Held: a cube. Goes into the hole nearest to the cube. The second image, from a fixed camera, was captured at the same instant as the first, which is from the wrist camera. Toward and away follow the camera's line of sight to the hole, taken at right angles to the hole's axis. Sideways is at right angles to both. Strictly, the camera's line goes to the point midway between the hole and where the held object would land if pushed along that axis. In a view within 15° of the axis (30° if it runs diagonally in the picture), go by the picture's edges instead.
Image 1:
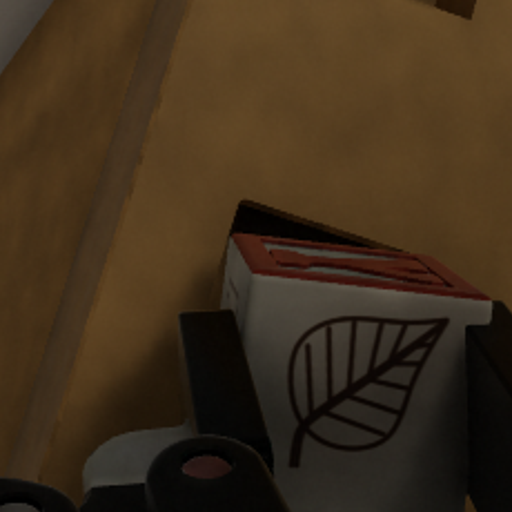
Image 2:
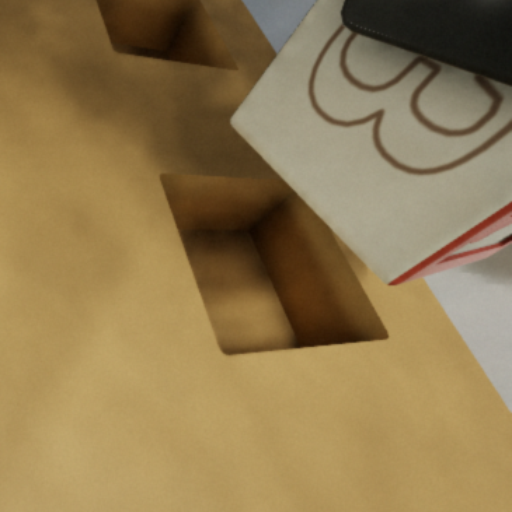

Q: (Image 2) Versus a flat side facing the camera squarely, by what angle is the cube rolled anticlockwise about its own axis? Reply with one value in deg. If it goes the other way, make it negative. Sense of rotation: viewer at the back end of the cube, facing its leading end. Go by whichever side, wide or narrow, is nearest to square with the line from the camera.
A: -17
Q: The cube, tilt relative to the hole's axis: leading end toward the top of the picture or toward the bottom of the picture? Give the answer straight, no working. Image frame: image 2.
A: Down
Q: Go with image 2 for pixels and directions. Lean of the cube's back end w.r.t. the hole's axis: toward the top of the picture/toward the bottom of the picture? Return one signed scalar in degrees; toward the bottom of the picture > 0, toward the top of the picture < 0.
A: -5
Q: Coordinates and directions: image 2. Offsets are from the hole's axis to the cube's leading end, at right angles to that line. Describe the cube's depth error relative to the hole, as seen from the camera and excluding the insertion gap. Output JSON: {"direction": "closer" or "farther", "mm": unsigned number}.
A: {"direction": "farther", "mm": 3.1}
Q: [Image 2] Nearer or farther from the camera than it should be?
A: farther
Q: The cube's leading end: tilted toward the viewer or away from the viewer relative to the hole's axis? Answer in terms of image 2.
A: Toward
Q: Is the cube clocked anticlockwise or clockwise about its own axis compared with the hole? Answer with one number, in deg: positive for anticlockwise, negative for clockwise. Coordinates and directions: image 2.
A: 12
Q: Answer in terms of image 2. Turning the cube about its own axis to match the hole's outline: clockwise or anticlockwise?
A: Clockwise
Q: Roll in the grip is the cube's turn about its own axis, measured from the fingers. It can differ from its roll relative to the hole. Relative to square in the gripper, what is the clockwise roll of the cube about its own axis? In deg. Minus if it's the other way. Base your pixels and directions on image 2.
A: 9
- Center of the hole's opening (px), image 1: [307, 330]
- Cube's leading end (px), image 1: [319, 345]
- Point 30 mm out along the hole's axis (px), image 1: [375, 357]
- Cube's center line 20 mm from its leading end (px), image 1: [343, 382]
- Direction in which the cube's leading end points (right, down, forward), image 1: [-0.02, -0.05, 1.00]
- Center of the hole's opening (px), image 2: [269, 252]
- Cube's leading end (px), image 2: [352, 191]
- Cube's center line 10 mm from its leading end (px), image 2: [416, 135]
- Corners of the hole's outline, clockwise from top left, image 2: [157, 173], [302, 181], [392, 338], [222, 355]
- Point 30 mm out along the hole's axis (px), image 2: [443, 119]
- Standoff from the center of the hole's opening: 15.5 mm
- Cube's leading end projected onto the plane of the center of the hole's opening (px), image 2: [280, 246]
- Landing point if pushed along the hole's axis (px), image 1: [288, 332]
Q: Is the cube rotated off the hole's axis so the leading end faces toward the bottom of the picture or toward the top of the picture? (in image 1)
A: Up
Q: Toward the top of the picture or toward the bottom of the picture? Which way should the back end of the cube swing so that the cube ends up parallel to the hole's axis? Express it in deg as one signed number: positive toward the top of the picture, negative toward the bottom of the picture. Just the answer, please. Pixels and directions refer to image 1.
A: 9
